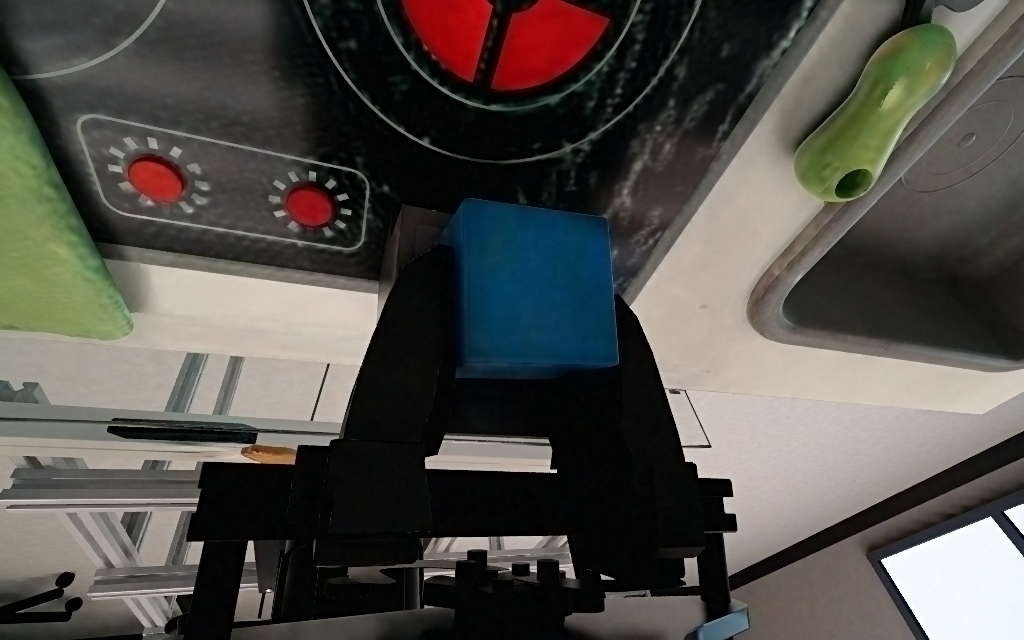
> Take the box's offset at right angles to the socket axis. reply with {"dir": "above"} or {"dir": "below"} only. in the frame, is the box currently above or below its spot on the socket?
{"dir": "below"}

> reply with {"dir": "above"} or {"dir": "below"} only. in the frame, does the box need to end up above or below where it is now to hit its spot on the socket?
{"dir": "above"}

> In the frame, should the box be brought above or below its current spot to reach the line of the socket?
Above

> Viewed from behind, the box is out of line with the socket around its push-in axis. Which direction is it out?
Counterclockwise

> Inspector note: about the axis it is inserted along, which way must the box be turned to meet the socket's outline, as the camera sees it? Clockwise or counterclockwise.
clockwise

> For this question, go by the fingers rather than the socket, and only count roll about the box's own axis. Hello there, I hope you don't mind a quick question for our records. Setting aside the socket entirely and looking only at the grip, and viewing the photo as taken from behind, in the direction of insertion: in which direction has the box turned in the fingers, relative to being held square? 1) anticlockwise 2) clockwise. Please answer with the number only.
1

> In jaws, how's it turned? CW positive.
-5°

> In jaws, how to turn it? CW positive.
+5°

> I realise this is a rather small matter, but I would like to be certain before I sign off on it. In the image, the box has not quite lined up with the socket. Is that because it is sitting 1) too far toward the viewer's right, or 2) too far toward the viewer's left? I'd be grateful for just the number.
2

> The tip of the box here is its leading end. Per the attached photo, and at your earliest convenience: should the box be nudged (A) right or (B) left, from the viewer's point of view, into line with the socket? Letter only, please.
A

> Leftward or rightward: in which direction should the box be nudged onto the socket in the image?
Rightward
